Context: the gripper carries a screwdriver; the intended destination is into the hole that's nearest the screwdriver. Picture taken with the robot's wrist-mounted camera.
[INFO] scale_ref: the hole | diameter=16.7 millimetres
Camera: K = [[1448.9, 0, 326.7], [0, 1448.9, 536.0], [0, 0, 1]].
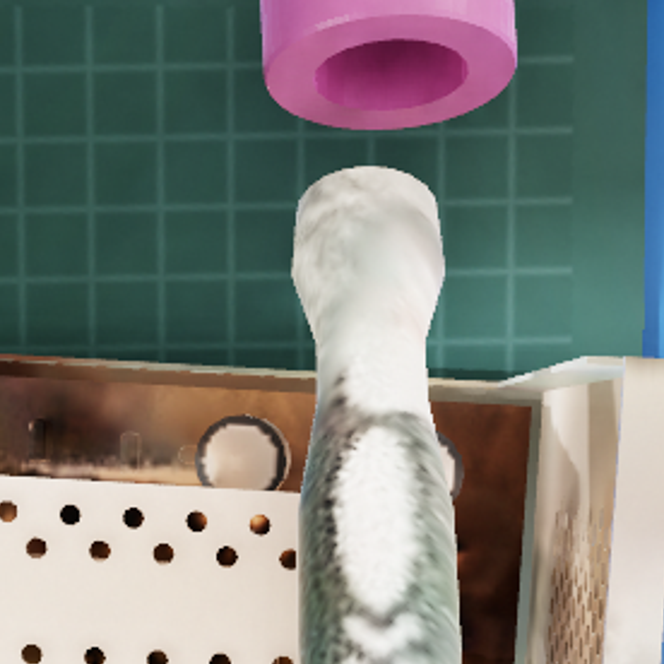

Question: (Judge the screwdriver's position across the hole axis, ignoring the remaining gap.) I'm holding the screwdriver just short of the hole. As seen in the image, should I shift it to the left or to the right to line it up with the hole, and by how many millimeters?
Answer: To the right, 3 mm
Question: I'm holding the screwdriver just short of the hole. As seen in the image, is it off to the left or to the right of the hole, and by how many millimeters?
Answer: To the left, 3 mm
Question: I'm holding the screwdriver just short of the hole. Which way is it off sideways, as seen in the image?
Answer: Left.
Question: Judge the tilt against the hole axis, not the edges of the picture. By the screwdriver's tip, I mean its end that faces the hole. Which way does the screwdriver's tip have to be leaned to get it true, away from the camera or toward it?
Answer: Toward
